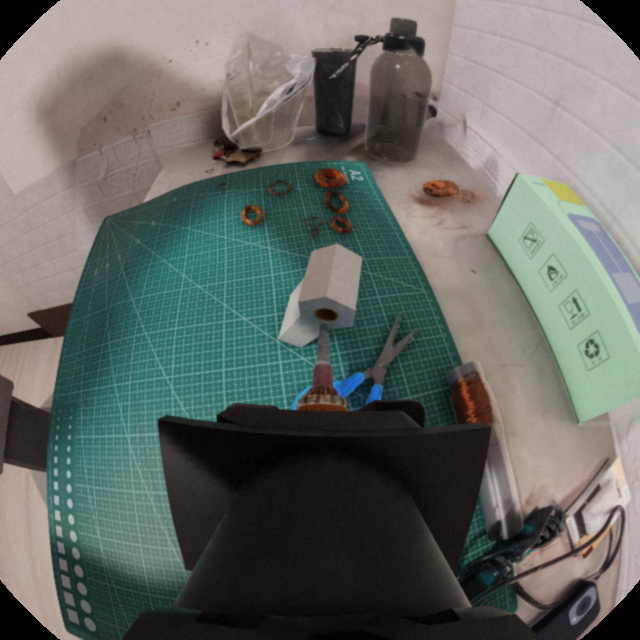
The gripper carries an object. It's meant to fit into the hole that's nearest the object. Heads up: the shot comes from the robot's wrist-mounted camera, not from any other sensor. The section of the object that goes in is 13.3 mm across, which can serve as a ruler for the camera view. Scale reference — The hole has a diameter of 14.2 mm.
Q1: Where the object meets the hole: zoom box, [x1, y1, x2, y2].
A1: [270, 300, 370, 400]
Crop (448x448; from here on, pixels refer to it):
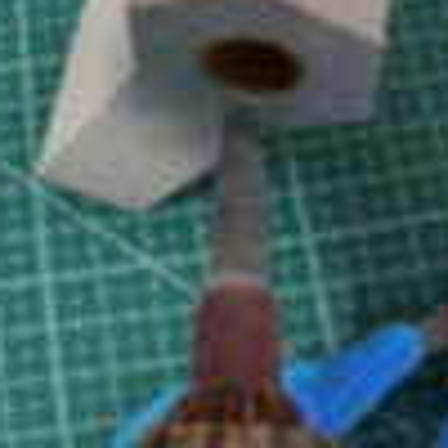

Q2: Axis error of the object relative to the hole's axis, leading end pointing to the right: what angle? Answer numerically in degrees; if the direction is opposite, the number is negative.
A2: -9

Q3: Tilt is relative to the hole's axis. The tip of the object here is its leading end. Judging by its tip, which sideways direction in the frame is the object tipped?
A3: Left
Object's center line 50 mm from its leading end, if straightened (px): (179, 416)
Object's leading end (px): (241, 111)
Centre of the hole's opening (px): (252, 66)
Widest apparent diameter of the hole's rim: 91 px
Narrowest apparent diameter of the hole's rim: 47 px

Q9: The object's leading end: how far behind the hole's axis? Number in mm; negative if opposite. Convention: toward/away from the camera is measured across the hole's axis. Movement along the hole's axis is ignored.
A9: 5.8

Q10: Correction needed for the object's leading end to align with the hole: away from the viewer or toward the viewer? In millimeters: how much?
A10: Toward, 5.8 mm
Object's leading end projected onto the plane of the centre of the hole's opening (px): (246, 84)
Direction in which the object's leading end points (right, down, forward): [0.02, -0.87, 0.50]
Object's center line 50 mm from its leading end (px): (236, 422)
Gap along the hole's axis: 5.1 mm
